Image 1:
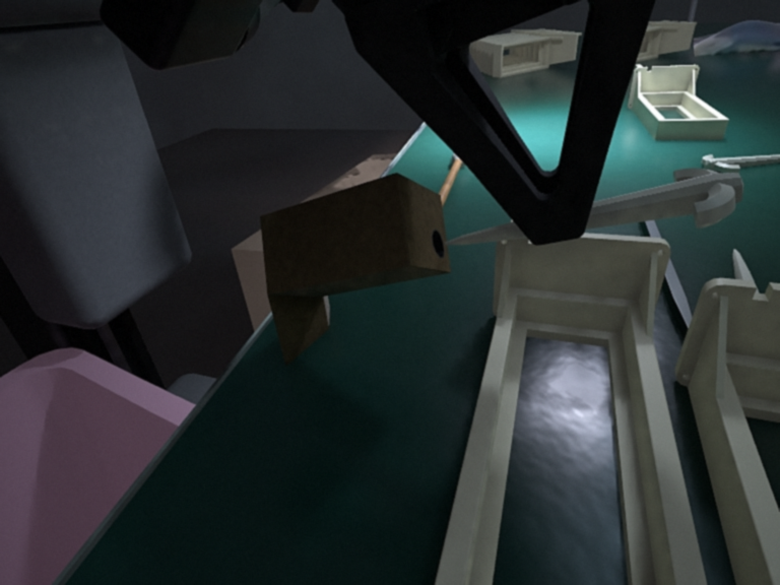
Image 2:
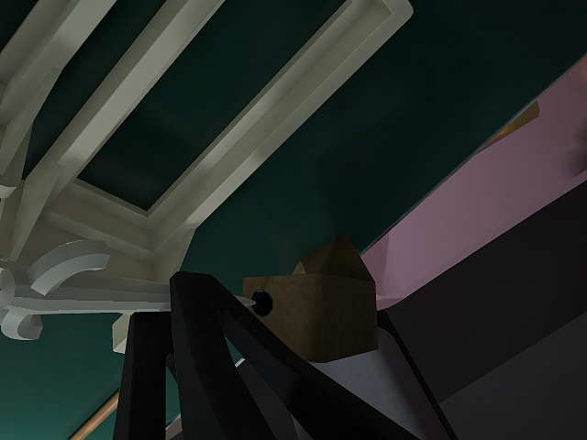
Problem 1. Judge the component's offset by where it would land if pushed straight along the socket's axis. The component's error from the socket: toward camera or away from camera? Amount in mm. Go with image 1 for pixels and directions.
Away from camera, 1.6 mm.
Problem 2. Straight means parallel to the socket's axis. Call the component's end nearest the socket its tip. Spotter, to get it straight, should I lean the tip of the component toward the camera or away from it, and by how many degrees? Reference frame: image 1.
Away from the camera, 2°
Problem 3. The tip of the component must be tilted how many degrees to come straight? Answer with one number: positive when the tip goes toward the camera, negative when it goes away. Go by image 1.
-2°
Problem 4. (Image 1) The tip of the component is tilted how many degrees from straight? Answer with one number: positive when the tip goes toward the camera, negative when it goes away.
+2°
